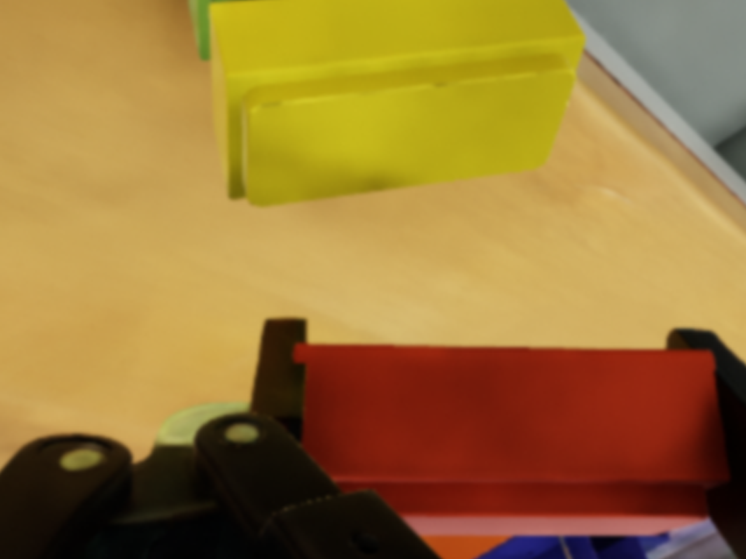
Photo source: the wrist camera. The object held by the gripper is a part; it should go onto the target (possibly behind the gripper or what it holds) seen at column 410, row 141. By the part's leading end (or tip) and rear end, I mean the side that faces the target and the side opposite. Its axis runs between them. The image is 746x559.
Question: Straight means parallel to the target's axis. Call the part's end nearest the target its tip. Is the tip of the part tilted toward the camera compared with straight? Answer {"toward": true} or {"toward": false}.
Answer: {"toward": true}
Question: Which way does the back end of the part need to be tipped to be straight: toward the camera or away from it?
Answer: The back end needs to be tipped toward the camera.
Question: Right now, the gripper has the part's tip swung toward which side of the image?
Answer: Right
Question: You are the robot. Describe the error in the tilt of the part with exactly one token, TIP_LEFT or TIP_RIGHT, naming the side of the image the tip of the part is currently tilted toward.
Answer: TIP_RIGHT
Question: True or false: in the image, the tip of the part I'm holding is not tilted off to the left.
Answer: True
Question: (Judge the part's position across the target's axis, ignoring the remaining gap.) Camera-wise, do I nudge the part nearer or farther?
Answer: nearer
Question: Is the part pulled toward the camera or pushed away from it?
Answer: pushed
